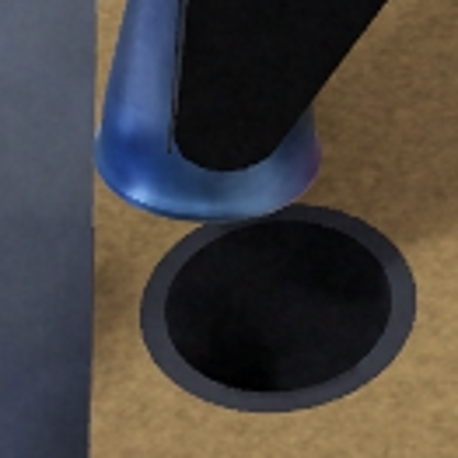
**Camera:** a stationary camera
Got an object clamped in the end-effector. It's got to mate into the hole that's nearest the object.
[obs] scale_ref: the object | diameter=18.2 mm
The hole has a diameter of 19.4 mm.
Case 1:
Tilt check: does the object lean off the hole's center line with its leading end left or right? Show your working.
Leading end at [207, 154]
10 mm back along its center line: [210, 49]
If it were straight, that would be at [193, 60]
The difference has a component of 18.4 px right
At about 12.99 px/mm, that's 18.4 / 12.99 = 1.4 mm
Its top leans asin(1.4 / 10) = 8° that way, so its leading end points left
Final answer: Left

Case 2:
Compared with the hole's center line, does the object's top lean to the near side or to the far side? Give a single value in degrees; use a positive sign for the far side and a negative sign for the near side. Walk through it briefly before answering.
Leading end at [207, 154]
10 mm back along its center line: [210, 49]
If it were straight, that would be at [193, 60]
The difference has a component of 11.0 px to the far side
At about 8.51 px/mm, that's 11.0 / 8.51 = 1.3 mm
Its top leans asin(1.3 / 10) = 7° that way, so its leading end points to the near side
Final answer: 7

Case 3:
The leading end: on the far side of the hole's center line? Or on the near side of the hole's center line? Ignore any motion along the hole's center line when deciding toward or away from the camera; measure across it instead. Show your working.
Leading end at [207, 154], hole at [277, 303]
Gap along the axis ≈ 16.8 mm
Pushed straight in, it lands at [228, 293]
Its miss has a component of 16.2 px to the far side
Scale that way ≈ 8.69 px/mm
Offset = 16.2 / 8.69 = 1.9 mm
Final answer: Far side
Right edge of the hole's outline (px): [390, 287]
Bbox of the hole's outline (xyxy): [164, 220, 391, 392]
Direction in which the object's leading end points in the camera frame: [-0.05, 0.81, 0.58]
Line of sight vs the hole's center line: 42°
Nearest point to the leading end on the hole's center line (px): [260, 163]
